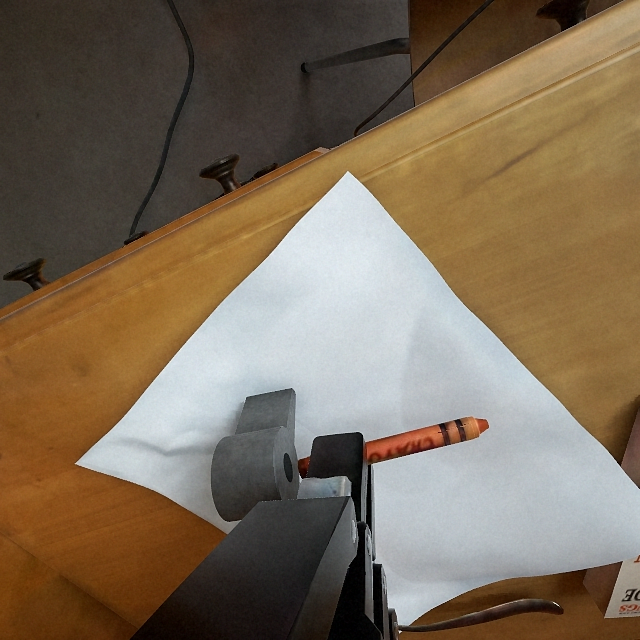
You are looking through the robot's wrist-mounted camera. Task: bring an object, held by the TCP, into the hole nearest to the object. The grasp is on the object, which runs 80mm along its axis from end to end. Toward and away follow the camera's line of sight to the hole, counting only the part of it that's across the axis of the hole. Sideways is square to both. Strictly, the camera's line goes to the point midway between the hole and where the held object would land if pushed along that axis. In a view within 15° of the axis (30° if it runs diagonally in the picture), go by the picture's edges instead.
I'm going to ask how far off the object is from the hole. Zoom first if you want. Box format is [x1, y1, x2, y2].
[240, 420, 340, 520]
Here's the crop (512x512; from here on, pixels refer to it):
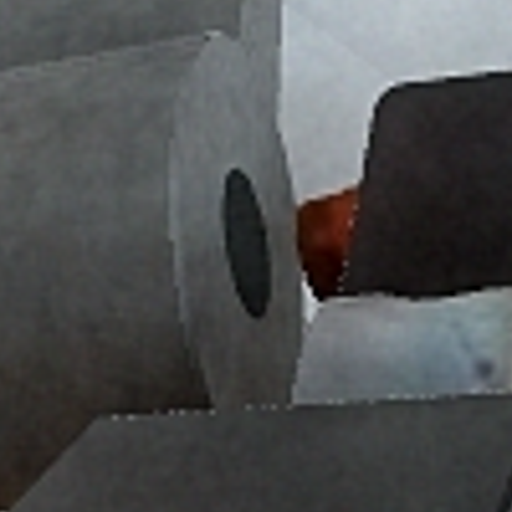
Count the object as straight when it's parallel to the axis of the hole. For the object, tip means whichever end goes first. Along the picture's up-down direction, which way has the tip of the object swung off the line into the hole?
Downward
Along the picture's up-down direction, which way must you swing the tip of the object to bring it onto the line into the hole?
Upward
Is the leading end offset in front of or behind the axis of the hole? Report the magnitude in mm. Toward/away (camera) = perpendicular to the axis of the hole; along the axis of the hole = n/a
behind, 3.7 mm
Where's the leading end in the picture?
[309, 255]
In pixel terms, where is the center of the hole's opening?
[247, 242]
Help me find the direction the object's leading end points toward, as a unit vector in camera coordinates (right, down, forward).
[-0.96, 0.27, 0.09]
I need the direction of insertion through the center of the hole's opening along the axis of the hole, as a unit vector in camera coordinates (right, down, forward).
[-0.97, 0.21, 0.14]
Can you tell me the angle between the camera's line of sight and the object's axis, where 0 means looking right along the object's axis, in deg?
76.2 deg
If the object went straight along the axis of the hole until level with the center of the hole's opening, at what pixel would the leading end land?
[262, 263]
